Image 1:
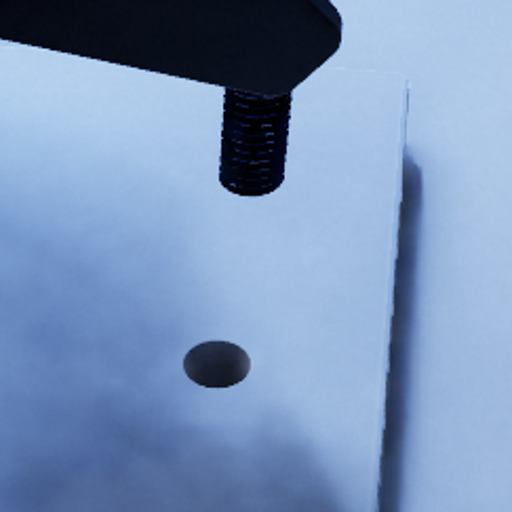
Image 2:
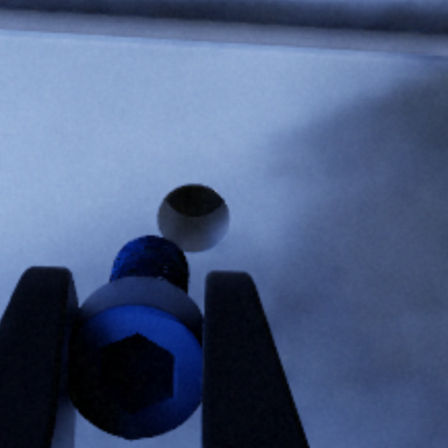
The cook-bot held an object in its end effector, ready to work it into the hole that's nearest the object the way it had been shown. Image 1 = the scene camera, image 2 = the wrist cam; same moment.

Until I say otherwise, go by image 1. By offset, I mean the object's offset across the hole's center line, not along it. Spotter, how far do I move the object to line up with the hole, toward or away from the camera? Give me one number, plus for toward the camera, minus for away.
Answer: +4.0 mm
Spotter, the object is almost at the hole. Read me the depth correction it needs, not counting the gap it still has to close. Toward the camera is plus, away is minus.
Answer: +4.0 mm
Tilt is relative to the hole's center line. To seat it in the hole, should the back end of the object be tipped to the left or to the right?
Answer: left
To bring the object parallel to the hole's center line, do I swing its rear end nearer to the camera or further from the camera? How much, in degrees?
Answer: 0 degrees
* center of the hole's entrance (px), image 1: [217, 363]
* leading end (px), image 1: [251, 178]
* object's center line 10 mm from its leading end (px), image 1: [256, 110]
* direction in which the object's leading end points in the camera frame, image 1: [-0.01, 0.72, 0.69]
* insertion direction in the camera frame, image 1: [0.04, 0.72, 0.69]
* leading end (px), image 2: [151, 270]
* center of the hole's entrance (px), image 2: [193, 218]
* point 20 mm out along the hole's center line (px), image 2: [192, 276]
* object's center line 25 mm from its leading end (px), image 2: [137, 359]
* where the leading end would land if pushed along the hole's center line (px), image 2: [160, 189]
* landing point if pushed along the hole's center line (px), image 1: [247, 343]
